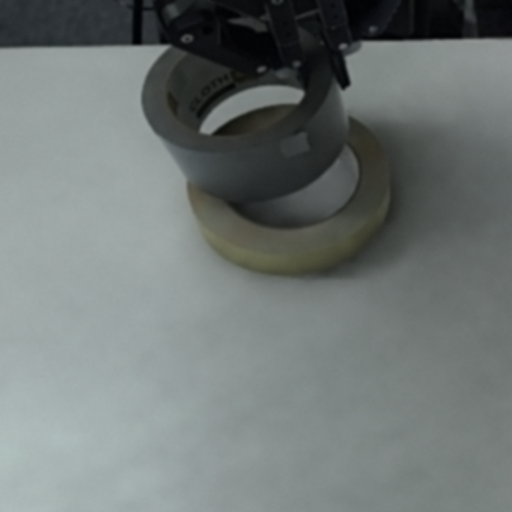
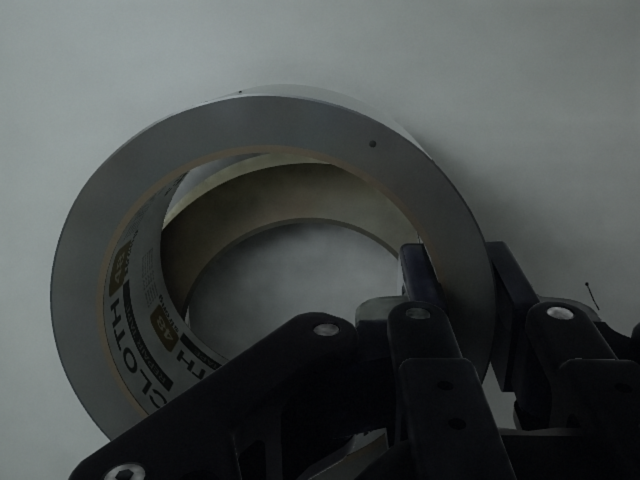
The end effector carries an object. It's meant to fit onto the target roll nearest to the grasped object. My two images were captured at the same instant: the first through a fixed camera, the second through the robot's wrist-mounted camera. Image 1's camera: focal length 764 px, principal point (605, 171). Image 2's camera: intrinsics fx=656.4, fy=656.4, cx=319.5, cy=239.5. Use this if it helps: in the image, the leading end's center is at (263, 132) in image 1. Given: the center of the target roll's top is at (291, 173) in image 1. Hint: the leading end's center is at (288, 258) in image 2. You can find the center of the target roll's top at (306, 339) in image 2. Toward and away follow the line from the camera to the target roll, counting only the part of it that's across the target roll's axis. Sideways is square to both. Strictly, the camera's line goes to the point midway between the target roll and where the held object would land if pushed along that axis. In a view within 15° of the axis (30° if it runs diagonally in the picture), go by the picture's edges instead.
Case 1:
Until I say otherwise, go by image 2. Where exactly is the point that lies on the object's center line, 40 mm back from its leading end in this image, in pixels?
(275, 307)

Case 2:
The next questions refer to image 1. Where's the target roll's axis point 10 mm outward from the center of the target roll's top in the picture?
(290, 164)

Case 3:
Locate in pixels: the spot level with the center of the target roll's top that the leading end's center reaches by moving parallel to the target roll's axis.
(265, 140)

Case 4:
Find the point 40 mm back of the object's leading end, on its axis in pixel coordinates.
(244, 91)

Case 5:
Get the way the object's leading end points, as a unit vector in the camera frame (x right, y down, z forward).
[-0.08, 0.56, 0.83]

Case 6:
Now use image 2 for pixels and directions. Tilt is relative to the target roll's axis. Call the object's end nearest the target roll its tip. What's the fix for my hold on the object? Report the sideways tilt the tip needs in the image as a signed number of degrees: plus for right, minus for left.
-8°

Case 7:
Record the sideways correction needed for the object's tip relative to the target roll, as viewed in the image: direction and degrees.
Left, 8°

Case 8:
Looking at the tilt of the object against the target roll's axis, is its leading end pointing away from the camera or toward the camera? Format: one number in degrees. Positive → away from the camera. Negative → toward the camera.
3

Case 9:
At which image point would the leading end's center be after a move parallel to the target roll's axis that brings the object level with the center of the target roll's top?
(286, 250)

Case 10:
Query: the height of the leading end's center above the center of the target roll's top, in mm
8 mm

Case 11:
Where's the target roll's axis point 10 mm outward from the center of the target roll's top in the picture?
(309, 353)

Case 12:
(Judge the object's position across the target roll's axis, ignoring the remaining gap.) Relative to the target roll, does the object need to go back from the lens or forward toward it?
Back from the lens, 31 mm.

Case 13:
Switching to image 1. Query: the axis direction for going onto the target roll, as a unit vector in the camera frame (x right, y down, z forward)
[-0.22, 0.60, 0.77]

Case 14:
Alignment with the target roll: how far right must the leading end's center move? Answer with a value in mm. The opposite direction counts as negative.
11

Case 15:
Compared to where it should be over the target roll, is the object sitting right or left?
left
